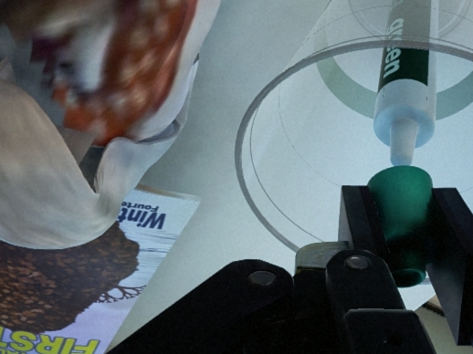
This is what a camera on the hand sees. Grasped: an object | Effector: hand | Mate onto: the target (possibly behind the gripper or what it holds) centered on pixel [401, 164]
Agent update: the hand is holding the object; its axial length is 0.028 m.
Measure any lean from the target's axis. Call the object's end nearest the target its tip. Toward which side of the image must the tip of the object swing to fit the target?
Right
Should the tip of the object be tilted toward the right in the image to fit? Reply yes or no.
yes
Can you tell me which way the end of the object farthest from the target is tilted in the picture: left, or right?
Right
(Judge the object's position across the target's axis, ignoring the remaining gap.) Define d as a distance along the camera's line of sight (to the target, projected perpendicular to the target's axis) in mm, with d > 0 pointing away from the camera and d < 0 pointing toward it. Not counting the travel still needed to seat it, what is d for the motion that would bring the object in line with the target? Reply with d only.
1.5
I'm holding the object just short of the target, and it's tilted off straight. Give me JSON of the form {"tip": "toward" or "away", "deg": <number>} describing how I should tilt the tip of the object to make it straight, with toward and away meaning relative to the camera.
{"tip": "away", "deg": 10}
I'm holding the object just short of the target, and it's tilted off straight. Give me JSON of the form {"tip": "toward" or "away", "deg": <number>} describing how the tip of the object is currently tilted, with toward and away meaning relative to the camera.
{"tip": "toward", "deg": 10}
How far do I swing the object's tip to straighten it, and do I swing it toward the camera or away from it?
10°, away from the camera
